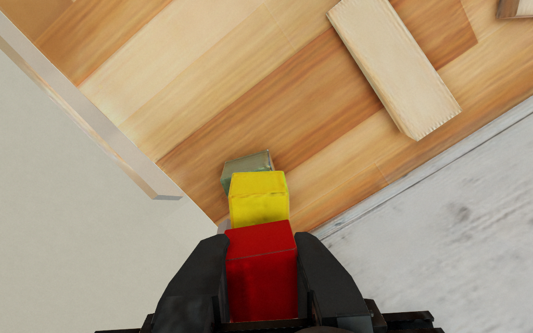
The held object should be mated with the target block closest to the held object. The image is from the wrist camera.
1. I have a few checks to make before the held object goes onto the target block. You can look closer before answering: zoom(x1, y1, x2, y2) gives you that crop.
zoom(160, 143, 350, 333)
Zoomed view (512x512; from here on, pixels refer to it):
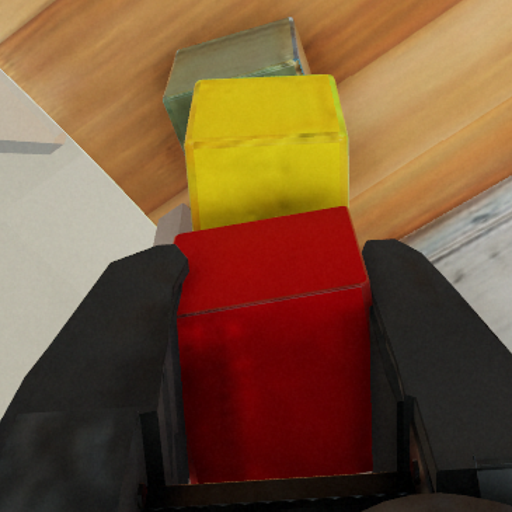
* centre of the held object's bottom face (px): (275, 295)
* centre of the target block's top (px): (270, 210)
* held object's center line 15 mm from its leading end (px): (276, 341)
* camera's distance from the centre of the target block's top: 14.7 cm
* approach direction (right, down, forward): [-0.03, -0.37, 0.93]
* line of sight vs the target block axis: 32°
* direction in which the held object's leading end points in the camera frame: [-0.03, -0.19, 0.98]
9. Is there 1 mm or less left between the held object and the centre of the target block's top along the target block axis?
no
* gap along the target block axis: 12 mm
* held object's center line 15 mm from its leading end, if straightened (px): (276, 357)
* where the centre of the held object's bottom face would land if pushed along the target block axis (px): (274, 253)
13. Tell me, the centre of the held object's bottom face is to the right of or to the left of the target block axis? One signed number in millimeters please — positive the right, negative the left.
1
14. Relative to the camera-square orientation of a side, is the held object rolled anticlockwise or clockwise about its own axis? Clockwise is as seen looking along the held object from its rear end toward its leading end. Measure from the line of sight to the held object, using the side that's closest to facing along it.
anticlockwise
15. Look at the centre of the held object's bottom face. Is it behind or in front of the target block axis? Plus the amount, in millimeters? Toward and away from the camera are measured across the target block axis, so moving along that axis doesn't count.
behind, 9 mm
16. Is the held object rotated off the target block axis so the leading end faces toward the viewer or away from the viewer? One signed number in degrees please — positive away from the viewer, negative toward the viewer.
11
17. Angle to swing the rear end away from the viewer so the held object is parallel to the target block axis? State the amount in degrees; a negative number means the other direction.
11
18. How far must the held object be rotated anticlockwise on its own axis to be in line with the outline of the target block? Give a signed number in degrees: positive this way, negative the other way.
-7
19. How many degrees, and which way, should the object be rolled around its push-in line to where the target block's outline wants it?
7° clockwise.
